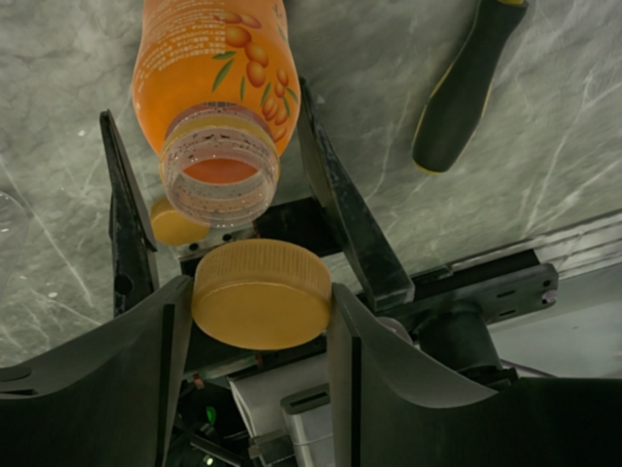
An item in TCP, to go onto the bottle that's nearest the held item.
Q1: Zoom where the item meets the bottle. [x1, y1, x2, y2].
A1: [90, 40, 400, 350]
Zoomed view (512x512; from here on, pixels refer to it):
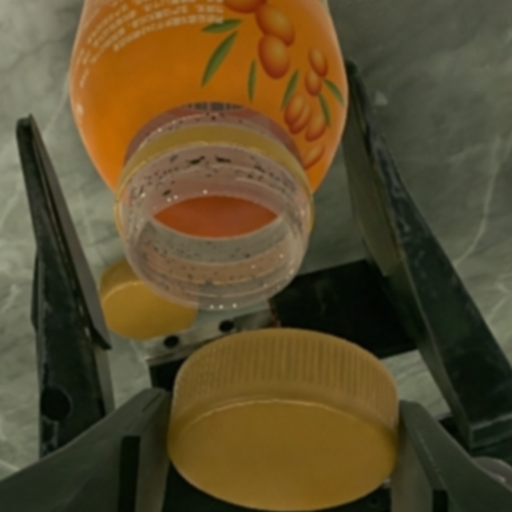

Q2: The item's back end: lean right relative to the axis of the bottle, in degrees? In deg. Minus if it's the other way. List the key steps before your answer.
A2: Leading end at (287, 398)
10 mm back along its center line: (284, 446)
If it were straight, that would be at (292, 446)
The difference has a component of 7.9 px left
At about 5.77 px/mm, that's 7.9 / 5.77 = 1.4 mm
Its back end leans asin(1.4 / 10) = 8° that way, so its leading end points right
Answer: -8

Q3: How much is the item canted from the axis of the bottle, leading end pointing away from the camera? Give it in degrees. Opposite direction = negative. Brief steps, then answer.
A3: If it were straight, the item would be seen about 57° from end-on
It's seen about 55° from end-on
Its back end leans 57 - 55 = 2° toward the camera, so its leading end points away from the camera
Answer: 2

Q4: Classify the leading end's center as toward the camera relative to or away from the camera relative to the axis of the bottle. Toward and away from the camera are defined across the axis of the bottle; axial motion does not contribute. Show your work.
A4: Leading end at (287, 398), bottle at (217, 255)
Gap along the axis ≈ 31.3 mm
Pushed straight on, it lands at (276, 272)
Its miss has a component of 20.0 px away from the camera
Scale that way ≈ 3.39 px/mm
Offset = 20.0 / 3.39 = 5.9 mm
Answer: Away
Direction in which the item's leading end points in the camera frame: [0.00, -0.76, 0.65]
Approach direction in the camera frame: [-0.14, -0.77, 0.62]
